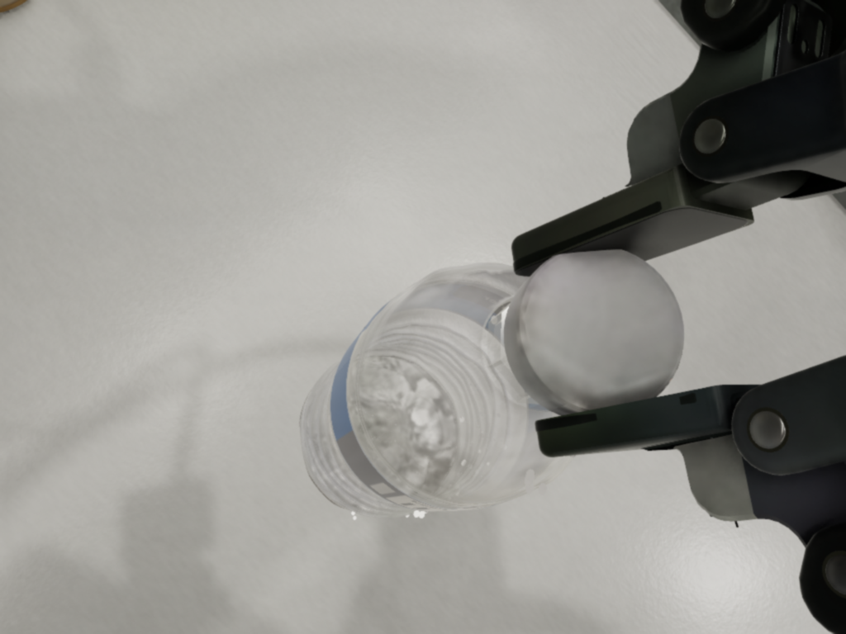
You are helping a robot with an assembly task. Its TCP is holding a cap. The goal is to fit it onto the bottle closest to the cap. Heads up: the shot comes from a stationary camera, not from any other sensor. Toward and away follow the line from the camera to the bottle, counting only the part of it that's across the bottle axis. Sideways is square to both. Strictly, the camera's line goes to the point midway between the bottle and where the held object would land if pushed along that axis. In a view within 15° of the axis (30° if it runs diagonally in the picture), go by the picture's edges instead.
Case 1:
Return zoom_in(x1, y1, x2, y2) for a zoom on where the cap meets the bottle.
zoom_in(450, 270, 690, 510)
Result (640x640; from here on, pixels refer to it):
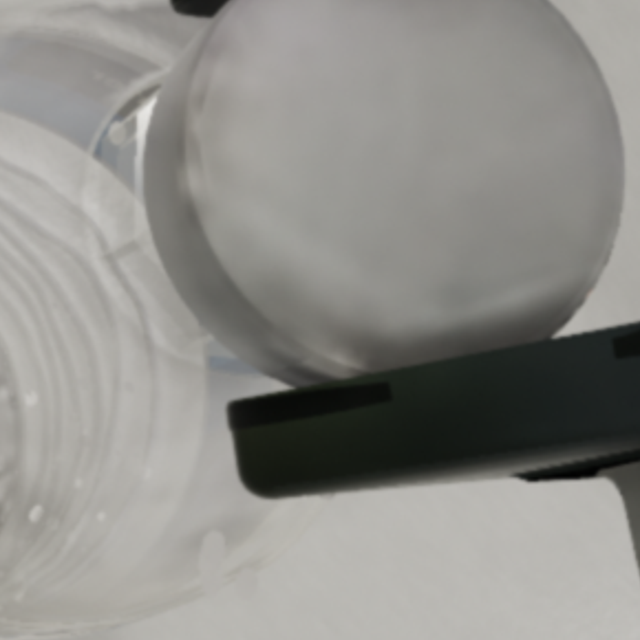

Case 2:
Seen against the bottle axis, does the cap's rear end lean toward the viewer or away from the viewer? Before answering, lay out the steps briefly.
If it were straight, the cap would be seen about 28° from end-on
It's seen about 21° from end-on
Its rear end leans 28 - 21 = 7° toward the viewer, so its leading end points away from the viewer
Final answer: Toward

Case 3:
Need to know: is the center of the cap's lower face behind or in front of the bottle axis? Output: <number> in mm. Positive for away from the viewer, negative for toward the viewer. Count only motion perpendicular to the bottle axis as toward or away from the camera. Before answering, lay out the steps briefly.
Leading end at (350, 186), bottle at (281, 191)
Gap along the axis ≈ 11.6 mm
Pushed straight on, it lands at (283, 219)
Its miss has a component of 11.6 px toward the viewer
Scale that way ≈ 12.3 px/mm
Offset = 11.6 / 12.3 = 0.9 mm
Final answer: -0.9

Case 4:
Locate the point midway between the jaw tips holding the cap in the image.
(296, 202)

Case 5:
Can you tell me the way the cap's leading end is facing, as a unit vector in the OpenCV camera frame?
[-0.13, 0.22, 0.97]

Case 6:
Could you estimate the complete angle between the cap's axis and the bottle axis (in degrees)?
7°
